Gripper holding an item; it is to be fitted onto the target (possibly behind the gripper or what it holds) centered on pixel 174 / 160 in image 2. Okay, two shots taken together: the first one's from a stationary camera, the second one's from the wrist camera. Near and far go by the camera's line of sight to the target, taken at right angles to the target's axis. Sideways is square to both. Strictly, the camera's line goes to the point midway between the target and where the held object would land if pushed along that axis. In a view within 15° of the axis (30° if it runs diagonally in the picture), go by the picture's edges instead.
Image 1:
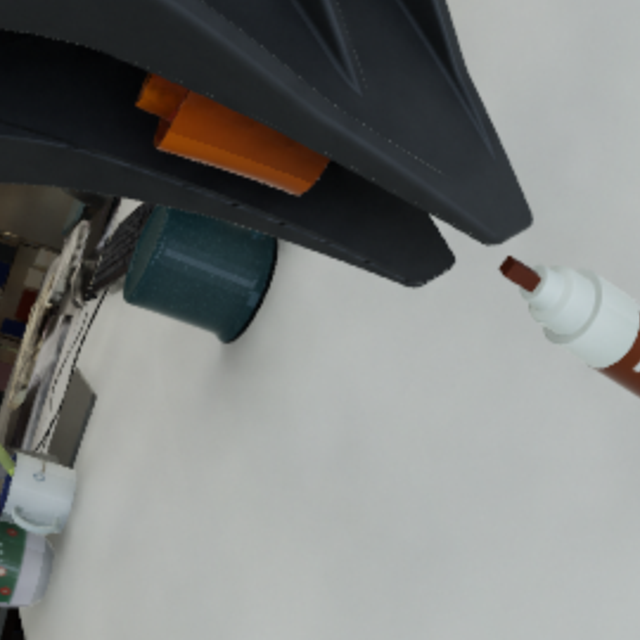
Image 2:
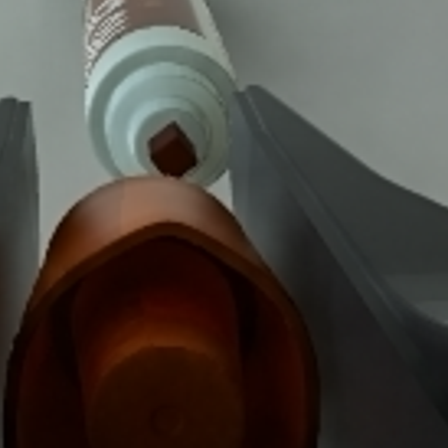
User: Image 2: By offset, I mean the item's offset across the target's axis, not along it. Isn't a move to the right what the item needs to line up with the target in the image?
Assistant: Yes
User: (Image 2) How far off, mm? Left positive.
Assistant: 4 mm
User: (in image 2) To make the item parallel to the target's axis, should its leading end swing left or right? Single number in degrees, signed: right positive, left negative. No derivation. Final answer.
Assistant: 0
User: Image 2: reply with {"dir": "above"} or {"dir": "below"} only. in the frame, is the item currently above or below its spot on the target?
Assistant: {"dir": "above"}
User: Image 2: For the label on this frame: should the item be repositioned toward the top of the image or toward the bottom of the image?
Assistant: Bottom
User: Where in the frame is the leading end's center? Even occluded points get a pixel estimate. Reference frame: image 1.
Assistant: [316, 153]
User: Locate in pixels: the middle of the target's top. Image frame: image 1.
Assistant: [506, 265]
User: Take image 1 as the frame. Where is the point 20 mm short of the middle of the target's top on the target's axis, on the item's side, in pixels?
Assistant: [422, 217]
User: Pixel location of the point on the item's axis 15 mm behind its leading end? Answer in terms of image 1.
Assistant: [230, 113]
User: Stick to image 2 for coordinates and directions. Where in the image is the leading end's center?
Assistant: [148, 276]
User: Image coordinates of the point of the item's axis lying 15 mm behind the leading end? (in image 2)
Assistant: [156, 343]
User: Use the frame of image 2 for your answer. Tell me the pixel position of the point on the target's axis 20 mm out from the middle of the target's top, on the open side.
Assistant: [184, 212]
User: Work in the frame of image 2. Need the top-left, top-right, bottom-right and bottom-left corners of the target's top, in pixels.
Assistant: [147, 159], [175, 134], [200, 162], [172, 186]
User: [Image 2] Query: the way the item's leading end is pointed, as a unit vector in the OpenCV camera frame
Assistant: [-0.04, -0.18, 0.98]
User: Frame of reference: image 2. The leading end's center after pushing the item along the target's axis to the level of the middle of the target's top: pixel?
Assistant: [134, 147]
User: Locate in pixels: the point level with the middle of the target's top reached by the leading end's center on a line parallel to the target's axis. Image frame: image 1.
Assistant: [519, 265]
